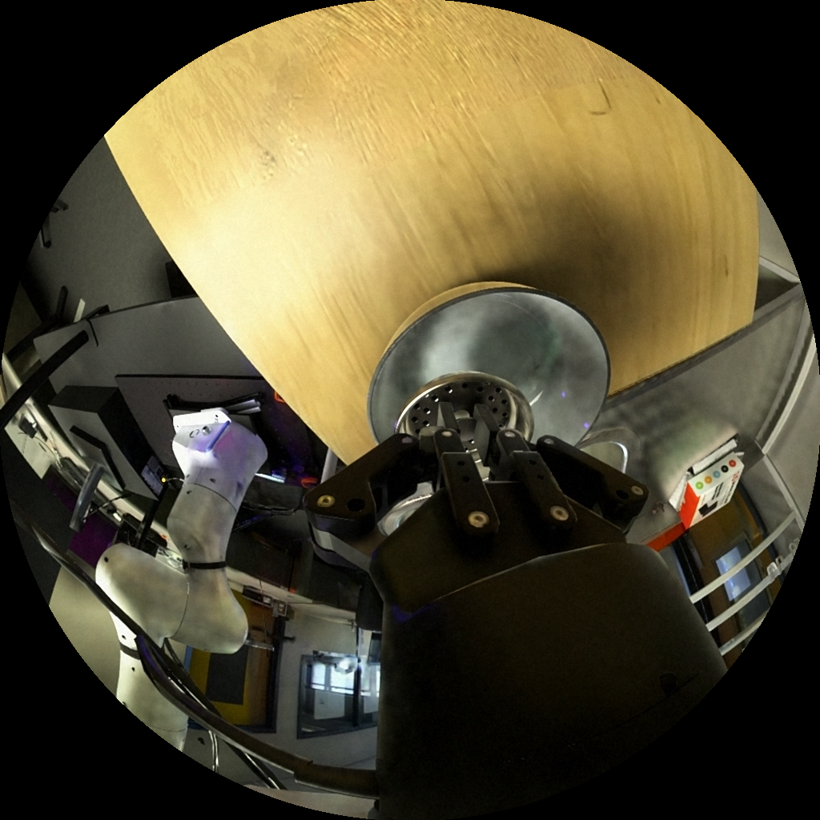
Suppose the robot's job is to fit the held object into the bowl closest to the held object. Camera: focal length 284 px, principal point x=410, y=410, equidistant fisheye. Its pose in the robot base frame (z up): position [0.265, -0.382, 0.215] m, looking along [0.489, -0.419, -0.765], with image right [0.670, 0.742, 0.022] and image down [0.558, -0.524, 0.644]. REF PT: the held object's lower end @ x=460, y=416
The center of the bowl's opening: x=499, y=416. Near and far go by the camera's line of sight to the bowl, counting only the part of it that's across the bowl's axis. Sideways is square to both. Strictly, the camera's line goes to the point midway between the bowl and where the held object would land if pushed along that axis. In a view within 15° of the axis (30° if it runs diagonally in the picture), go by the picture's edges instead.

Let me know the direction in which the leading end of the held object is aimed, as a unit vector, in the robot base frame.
[0.08, -0.04, -1.00]

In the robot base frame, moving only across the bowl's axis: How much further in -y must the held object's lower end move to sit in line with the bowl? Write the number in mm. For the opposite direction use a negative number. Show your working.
Move right ≈ 24.7 mm, along [0.34, 0.94, 0.00]
Move away from the camera ≈ 17.4 mm, along [0.94, -0.34, 0.00]
y: 24.7 × 0.94 + 17.4 × -0.34 = 17.3 mm
=> -17.3

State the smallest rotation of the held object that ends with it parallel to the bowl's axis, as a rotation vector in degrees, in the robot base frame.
[3, 5, 0]

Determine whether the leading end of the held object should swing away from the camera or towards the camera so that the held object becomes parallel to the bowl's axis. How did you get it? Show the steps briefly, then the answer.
If it were straight, the held object would be seen about 43° from end-on
It's seen about 37° from end-on
Its rear end leans 43 - 37 = 6° towards the camera, so its leading end points away from the camera
=> towards

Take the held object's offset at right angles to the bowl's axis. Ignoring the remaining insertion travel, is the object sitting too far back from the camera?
No.

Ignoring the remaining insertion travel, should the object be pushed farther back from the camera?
Yes.

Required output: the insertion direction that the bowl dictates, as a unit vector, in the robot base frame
[0.00, 0.00, -1.00]

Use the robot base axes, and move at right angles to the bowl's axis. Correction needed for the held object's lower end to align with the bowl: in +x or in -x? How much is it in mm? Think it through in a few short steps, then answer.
Move right ≈ 24.7 mm, along [0.34, 0.94, 0.00]
Move away from the camera ≈ 17.4 mm, along [0.94, -0.34, 0.00]
x: 24.7 × 0.34 + 17.4 × 0.94 = 24.8 mm
=> +x, 24.8 mm

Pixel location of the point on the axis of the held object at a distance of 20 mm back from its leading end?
x=465, y=436

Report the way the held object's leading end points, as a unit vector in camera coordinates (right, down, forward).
[0.00, -0.57, 0.82]

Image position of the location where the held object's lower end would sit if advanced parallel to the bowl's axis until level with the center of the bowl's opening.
x=458, y=409

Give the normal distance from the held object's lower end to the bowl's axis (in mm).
30.2 mm
